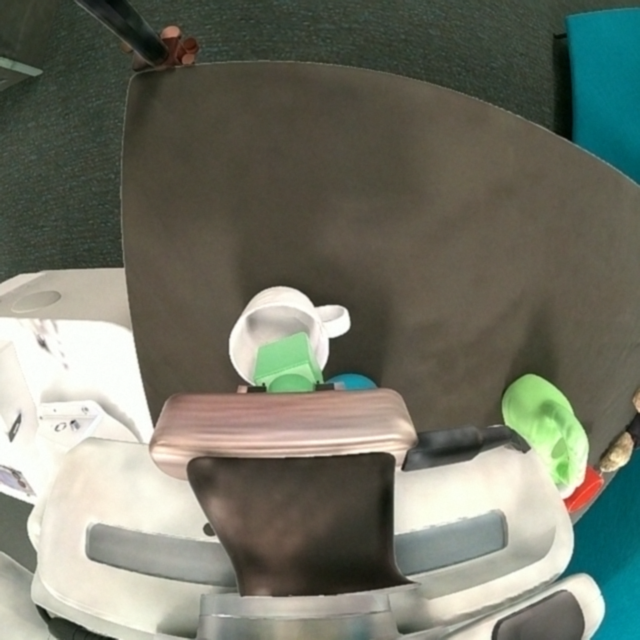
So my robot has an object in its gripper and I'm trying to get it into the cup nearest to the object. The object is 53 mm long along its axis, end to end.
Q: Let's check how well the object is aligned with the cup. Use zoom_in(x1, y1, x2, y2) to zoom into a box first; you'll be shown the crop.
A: zoom_in(200, 230, 410, 440)
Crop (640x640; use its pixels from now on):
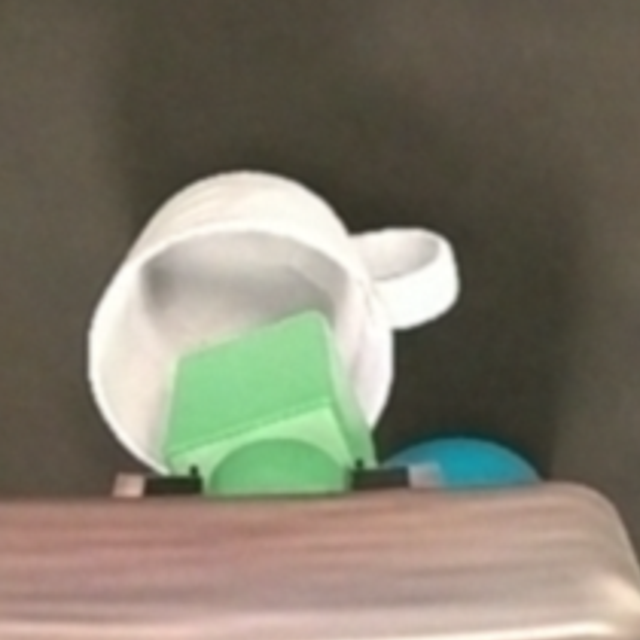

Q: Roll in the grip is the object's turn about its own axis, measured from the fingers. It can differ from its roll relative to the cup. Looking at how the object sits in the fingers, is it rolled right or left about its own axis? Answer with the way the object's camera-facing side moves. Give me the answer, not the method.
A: Left

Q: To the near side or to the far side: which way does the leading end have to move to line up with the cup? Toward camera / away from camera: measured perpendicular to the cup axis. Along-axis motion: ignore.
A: Near side

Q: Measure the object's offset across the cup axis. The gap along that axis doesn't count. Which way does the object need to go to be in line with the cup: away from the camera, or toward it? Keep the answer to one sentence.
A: It needs to go toward the camera.

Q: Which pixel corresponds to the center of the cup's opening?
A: (242, 367)

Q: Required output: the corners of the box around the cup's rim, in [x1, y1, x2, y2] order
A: [98, 229, 384, 486]

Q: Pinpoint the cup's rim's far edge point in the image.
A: (243, 487)

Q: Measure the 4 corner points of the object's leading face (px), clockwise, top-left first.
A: (173, 356), (321, 305), (371, 431), (232, 477)

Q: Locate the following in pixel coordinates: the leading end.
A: (274, 395)

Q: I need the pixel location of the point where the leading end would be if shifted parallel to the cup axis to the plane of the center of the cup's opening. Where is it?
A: (274, 393)

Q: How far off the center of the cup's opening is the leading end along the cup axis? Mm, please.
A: 0.8 mm

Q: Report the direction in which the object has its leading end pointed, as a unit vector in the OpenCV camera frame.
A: [-0.10, -0.40, 0.91]

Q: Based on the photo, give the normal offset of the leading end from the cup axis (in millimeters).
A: 9.0
